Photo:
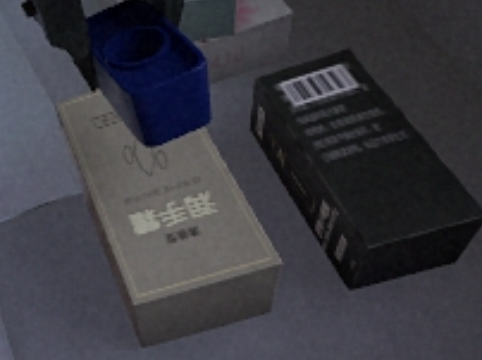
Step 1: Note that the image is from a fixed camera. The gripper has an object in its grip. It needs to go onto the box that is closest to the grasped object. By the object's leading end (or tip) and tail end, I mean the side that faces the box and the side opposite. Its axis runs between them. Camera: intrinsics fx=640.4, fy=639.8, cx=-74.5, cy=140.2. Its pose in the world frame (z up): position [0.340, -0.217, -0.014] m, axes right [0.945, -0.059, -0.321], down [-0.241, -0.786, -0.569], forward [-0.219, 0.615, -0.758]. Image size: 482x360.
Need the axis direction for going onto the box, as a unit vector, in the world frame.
[0.00, 0.00, -1.00]

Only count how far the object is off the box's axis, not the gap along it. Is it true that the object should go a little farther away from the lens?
No

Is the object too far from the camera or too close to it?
Too far from the camera, by 4 mm.

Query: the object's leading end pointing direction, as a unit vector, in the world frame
[0.06, -0.20, -0.98]

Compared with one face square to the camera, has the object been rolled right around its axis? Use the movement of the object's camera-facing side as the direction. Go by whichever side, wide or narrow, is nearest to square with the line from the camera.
yes

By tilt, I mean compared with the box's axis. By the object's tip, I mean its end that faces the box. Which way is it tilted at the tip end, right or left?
right

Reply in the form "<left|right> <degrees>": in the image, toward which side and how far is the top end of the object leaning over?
left 6

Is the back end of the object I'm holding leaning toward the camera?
No.

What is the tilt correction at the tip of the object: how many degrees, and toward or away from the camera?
11° away from the camera

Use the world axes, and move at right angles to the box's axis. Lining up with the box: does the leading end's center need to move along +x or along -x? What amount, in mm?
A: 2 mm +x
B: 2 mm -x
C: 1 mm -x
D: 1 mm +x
B

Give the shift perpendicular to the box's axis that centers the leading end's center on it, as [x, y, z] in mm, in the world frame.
[-1.7, -4.0, 0.0]

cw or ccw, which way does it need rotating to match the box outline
cw

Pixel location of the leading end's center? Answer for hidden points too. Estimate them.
(148,99)

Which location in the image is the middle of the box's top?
(152,171)

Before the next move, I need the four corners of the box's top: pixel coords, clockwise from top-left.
(54,102), (169,63), (282,262), (131,304)

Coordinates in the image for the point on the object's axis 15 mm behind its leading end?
(140,65)

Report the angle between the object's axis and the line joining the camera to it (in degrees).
49

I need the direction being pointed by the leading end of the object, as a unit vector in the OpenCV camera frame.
[0.39, 0.70, 0.60]

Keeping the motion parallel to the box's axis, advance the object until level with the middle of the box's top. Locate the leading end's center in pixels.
(154,161)

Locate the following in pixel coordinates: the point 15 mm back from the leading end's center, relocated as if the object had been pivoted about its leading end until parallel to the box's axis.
(145,70)
